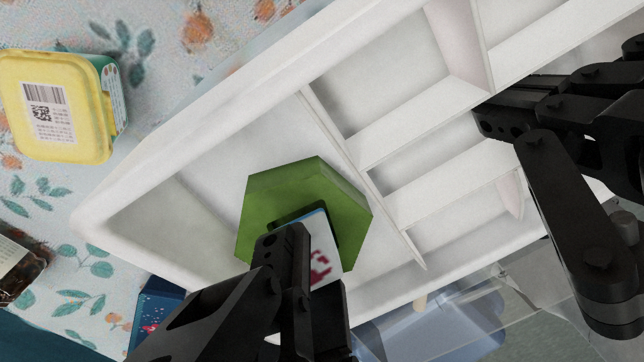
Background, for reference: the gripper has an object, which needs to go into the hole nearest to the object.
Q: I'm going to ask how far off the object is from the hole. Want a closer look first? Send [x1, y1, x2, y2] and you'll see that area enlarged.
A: [250, 170, 410, 330]
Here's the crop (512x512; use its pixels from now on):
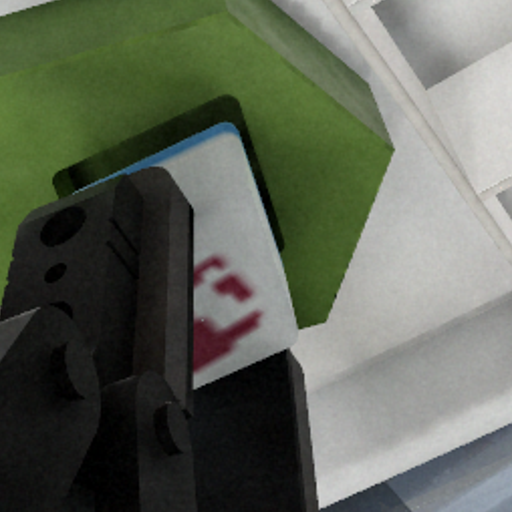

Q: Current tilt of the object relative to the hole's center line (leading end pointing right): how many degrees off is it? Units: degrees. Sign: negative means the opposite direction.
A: -1
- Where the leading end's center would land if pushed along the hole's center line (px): (170, 225)
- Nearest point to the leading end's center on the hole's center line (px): (169, 221)
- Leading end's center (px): (171, 231)
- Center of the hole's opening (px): (169, 215)
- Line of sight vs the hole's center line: 39 deg
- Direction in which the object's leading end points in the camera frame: [-0.11, -0.48, 0.87]
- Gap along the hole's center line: 1 mm

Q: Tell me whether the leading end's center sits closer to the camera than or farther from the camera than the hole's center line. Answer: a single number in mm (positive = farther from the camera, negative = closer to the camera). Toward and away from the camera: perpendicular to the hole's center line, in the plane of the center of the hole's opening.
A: 2
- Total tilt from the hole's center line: 1 deg
